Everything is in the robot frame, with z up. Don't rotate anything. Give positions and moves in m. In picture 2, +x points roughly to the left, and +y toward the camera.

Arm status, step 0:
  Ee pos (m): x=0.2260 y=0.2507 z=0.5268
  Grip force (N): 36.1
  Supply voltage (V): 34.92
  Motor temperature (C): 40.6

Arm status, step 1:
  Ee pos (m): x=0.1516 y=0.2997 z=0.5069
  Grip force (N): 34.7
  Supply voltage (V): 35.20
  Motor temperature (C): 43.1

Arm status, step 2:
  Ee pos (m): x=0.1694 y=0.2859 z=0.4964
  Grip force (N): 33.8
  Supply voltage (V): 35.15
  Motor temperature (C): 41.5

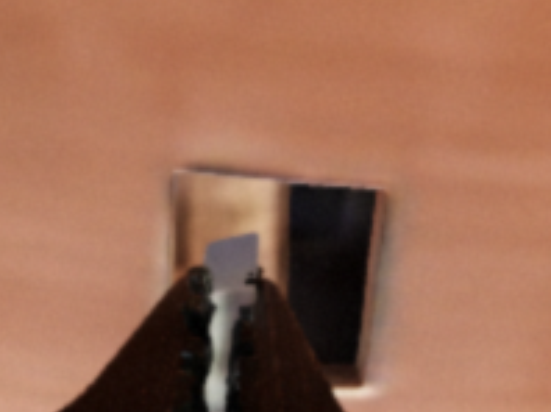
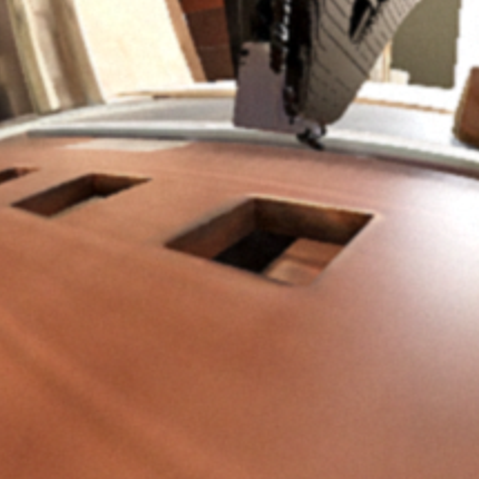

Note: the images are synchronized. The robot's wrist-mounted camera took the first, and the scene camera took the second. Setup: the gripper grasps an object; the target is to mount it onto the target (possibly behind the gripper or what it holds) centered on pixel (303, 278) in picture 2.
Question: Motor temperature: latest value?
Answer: 41.5 C

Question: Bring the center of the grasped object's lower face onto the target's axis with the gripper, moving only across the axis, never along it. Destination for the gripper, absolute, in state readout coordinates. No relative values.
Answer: x=0.1665 y=0.2788 z=0.4964

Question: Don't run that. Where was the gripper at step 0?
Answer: x=0.2260 y=0.2507 z=0.5268

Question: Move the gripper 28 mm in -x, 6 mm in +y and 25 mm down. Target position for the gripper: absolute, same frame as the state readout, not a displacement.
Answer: x=0.1414 y=0.2919 z=0.4714
